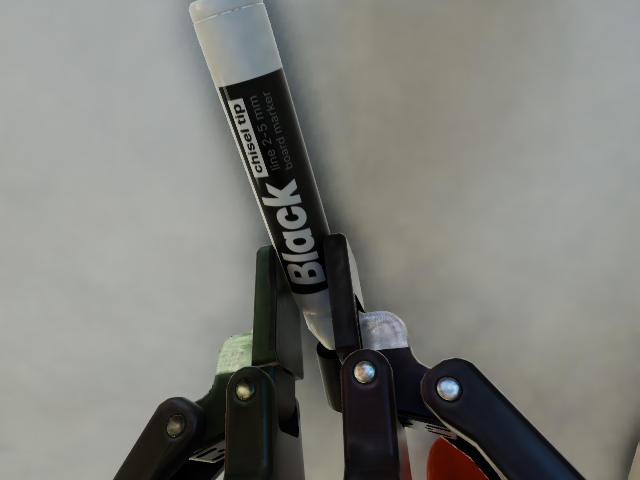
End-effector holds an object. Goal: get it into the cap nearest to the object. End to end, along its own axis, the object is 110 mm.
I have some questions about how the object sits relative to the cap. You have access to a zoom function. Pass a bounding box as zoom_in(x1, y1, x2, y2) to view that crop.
zoom_in(250, 230, 440, 420)
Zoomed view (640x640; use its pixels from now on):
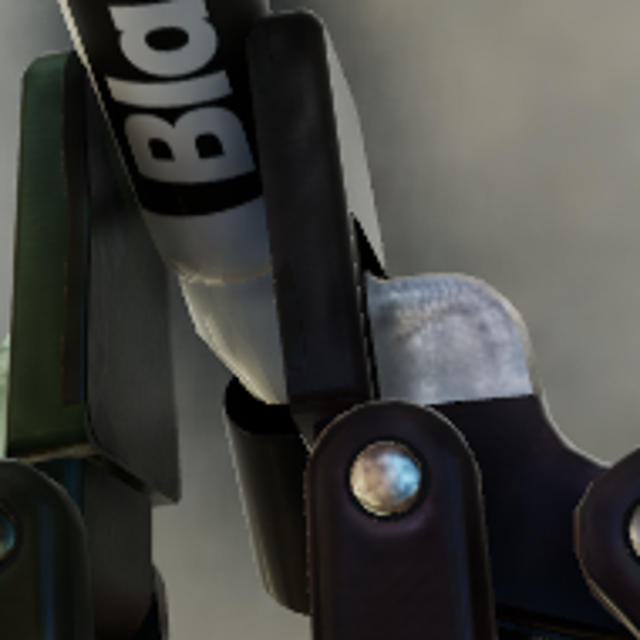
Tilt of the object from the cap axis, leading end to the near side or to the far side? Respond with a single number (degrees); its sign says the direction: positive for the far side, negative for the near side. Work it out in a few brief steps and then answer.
Leading end at (286, 376)
30 mm back along its center line: (210, 141)
If it were straight, that would be at (216, 132)
The difference has a component of 6.9 px to the near side
At about 4.91 px/mm, that's 6.9 / 4.91 = 1.4 mm
Its back end leans asin(1.4 / 30) = 3° that way, so its leading end points to the far side
Final answer: +3
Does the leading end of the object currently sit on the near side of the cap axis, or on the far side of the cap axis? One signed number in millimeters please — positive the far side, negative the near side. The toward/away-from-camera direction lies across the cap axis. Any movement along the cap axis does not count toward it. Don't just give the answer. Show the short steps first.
Leading end at (286, 376), cap at (292, 387)
Gap along the axis ≈ 1.8 mm
Pushed straight in, it lands at (290, 389)
Its miss has a component of 1.0 px to the near side
Scale that way ≈ 6.05 px/mm
Offset = 1.0 / 6.05 = 0.2 mm
Final answer: -0.2
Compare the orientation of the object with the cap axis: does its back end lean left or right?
Left
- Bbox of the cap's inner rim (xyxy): [225, 342, 360, 436]
